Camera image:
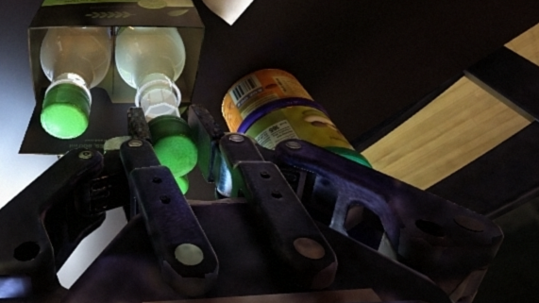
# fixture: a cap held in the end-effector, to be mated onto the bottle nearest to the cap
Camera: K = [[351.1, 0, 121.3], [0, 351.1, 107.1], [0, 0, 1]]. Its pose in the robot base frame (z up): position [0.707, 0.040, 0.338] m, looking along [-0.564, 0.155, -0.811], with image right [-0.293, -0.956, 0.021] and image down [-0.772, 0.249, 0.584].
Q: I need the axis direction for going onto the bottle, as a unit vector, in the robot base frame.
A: [0.00, 0.00, -1.00]

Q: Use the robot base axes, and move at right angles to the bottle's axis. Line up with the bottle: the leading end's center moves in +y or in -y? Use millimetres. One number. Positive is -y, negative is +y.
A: -0.3

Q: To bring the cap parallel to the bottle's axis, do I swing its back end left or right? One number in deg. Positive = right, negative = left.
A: -5

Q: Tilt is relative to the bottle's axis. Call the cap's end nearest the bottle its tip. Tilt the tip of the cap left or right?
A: Right

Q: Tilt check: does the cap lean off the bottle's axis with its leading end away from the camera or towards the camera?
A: away

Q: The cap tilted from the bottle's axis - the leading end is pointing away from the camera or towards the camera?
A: away

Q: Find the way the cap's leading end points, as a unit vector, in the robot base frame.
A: [-0.20, 0.10, -0.98]

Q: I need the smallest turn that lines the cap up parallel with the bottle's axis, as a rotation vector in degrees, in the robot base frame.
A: [-6, -11, 0]
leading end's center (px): (165, 137)
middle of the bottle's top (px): (161, 118)
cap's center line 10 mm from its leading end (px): (169, 148)
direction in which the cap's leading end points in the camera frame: [-0.06, -0.39, 0.92]
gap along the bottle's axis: 16.1 mm
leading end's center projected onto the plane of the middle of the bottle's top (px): (162, 118)
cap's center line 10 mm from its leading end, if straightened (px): (168, 151)
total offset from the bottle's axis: 0.3 mm
